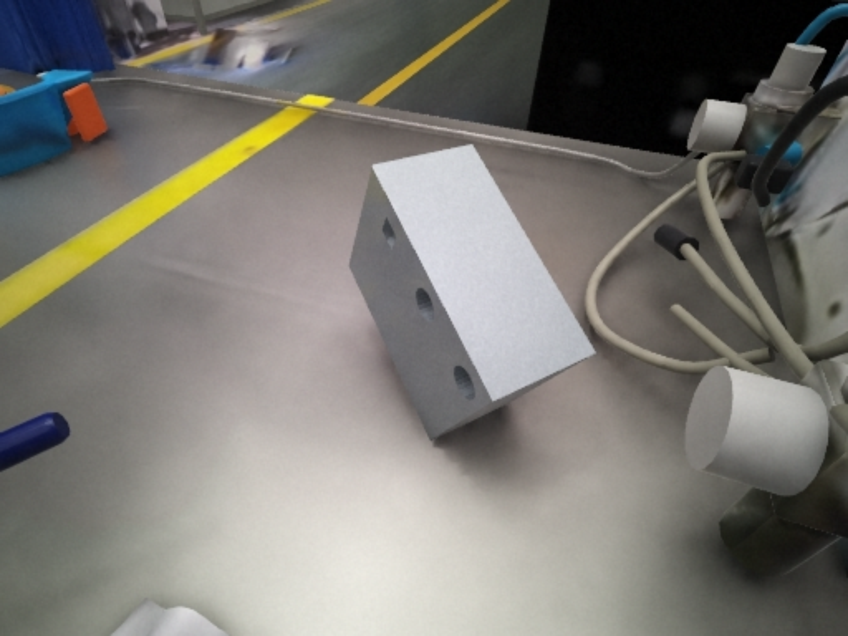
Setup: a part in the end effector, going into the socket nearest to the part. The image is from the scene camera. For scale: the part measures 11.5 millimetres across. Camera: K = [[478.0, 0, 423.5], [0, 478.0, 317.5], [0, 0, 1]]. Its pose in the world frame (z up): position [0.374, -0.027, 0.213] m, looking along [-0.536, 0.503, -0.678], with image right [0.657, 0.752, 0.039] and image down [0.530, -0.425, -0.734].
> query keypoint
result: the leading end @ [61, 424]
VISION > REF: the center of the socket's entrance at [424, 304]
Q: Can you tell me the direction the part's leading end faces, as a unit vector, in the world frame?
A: [0.18, 0.97, 0.15]
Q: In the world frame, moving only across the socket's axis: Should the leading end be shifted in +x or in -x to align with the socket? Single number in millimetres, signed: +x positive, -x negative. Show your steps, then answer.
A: Move down in the image ≈ 2.2 mm, along [0.70, -0.14, -0.70]
Move away from the camera ≈ -7.0 mm, along [-0.69, 0.14, -0.71]
x: 2.2 × 0.7 + -7.0 × -0.69 = 6.4 mm
Final answer: 6.4
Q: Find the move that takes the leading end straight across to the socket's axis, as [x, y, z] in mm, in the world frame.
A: [6.4, -1.3, 3.4]
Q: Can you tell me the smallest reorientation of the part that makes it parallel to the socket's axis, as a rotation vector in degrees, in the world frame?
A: [-8, 2, -1]
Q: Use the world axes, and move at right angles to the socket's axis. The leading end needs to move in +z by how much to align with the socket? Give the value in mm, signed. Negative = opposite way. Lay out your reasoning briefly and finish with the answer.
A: Move down in the image ≈ 2.2 mm, along [0.70, -0.14, -0.70]
Move away from the camera ≈ -7.0 mm, along [-0.69, 0.14, -0.71]
z: 2.2 × -0.7 + -7.0 × -0.71 = 3.4 mm
Final answer: 3.4
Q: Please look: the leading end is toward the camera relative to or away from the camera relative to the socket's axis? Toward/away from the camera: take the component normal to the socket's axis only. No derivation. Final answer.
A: away
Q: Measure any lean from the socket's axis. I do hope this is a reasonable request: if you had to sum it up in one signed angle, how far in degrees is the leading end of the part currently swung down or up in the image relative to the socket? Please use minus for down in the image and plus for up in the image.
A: +6°
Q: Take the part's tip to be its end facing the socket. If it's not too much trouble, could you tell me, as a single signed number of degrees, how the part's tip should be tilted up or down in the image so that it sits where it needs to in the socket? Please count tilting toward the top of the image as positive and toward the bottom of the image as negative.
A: -6°
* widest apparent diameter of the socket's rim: 36 px
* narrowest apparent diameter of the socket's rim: 14 px
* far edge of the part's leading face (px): [68, 422]
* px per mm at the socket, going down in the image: 2.4
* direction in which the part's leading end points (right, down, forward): [0.86, -0.43, 0.29]
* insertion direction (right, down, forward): [0.87, -0.31, 0.39]
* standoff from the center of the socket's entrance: 133.6 mm
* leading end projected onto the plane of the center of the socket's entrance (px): [417, 301]
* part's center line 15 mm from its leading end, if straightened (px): [6, 443]
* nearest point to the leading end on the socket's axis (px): [56, 433]
